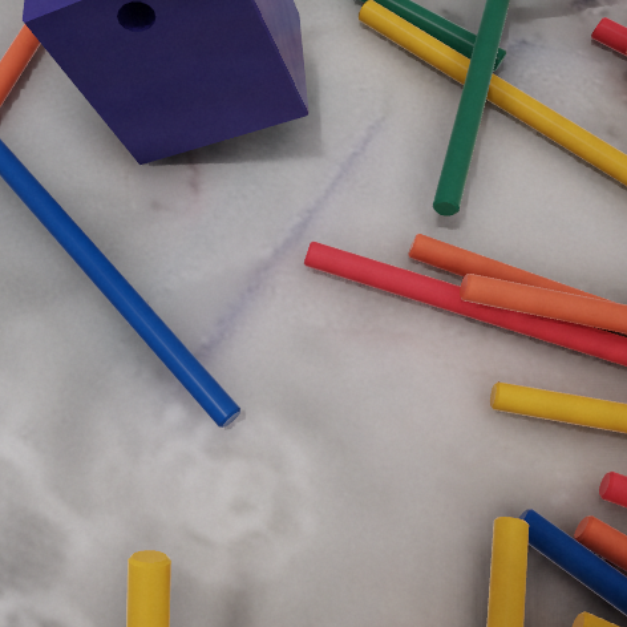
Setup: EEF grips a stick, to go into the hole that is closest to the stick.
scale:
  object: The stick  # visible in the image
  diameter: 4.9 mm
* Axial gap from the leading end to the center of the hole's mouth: 83 mm
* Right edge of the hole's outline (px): (156, 17)
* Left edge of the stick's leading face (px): (127, 556)
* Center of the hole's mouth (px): (136, 17)
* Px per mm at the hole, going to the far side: 4.9
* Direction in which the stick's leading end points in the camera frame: [0.02, -1.00, -0.07]
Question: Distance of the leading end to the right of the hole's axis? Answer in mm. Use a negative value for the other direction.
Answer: 3
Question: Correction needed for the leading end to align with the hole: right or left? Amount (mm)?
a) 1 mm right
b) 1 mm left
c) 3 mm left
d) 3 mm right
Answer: c
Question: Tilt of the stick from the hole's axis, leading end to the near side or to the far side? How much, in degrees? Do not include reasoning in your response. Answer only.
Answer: Near side, 31°
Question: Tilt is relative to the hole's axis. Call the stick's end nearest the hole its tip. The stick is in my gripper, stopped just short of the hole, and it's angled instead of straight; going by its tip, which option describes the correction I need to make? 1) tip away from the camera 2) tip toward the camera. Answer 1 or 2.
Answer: 1
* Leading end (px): (149, 556)
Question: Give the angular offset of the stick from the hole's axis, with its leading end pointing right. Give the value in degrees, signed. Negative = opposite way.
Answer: 0
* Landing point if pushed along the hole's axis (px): (155, 16)
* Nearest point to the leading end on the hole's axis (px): (122, 556)
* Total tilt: 31°
